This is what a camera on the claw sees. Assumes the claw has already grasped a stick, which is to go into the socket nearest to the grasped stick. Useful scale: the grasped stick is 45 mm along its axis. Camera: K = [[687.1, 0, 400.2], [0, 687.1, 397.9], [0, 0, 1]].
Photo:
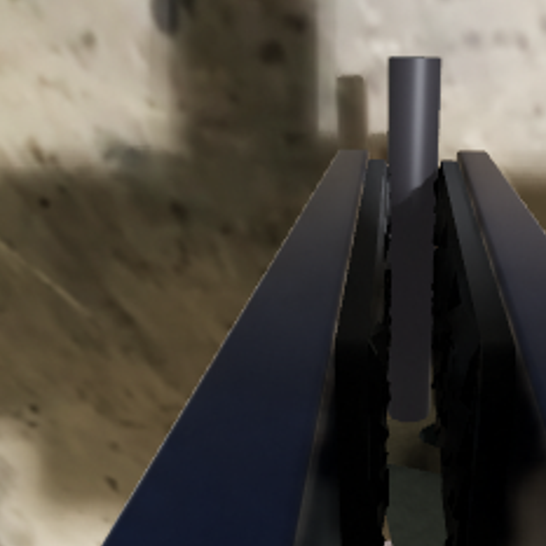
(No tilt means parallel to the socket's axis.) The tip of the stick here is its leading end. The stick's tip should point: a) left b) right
b

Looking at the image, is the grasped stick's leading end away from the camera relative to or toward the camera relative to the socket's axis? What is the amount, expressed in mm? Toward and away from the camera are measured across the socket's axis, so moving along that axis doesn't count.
Away, 1.9 mm
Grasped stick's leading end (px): (408, 412)
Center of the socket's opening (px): (441, 433)
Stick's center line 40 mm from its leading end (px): (414, 106)
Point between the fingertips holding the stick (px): (410, 258)
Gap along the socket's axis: 3.1 mm
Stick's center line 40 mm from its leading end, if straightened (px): (360, 109)
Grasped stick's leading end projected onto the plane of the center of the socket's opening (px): (411, 430)
